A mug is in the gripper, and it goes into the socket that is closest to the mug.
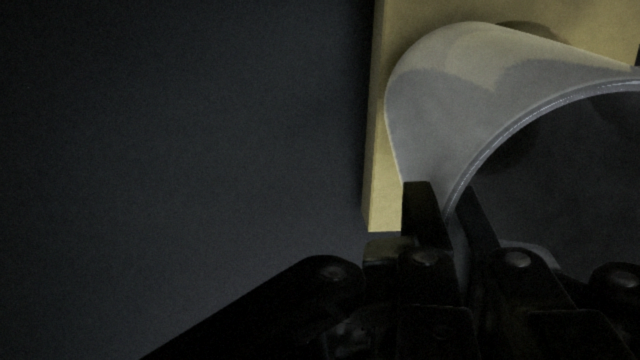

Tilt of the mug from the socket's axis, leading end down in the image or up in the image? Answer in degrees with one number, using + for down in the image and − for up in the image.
3
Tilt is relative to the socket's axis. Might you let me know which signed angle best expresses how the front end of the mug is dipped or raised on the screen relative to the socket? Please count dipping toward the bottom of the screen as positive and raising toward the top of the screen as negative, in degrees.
+3°
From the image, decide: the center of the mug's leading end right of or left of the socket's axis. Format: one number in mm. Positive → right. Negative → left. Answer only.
-20.9
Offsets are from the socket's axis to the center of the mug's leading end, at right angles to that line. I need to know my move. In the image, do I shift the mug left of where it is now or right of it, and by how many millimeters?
Right of it, 20.9 mm
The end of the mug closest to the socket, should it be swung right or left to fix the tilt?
It should be swung left.
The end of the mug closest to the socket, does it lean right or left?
It leans right.
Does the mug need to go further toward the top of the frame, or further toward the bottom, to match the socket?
Further toward the bottom
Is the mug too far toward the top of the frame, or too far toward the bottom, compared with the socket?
Too far toward the top
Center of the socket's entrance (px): [505, 104]
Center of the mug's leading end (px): [462, 101]
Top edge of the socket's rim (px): [516, 20]
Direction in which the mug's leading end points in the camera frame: [-0.06, -0.39, 0.92]
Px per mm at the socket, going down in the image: 2.2
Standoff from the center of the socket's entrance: 4.8 mm
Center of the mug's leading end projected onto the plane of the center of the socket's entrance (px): [459, 98]
